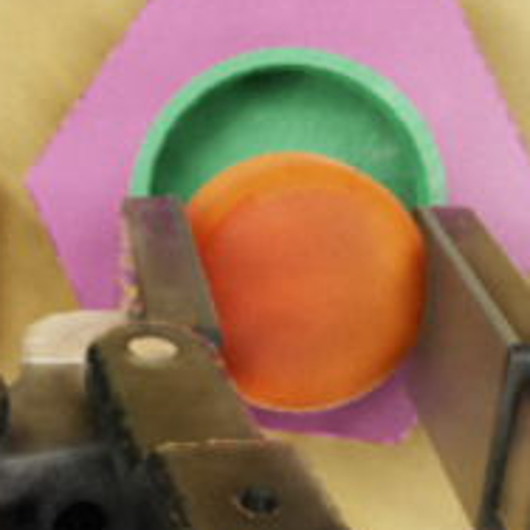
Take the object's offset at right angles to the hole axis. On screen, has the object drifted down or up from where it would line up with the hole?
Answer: Down

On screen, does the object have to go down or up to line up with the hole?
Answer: Up

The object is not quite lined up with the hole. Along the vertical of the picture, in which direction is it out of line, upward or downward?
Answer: Downward

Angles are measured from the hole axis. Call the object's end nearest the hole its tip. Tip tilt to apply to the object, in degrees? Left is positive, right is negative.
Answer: -9.8°

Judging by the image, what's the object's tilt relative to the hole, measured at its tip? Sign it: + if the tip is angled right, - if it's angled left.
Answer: -9.8°

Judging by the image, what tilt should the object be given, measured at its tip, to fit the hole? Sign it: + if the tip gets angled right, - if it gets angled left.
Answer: 9.8°

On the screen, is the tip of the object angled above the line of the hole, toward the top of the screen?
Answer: Yes

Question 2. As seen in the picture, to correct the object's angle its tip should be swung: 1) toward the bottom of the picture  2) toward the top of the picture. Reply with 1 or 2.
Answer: 1
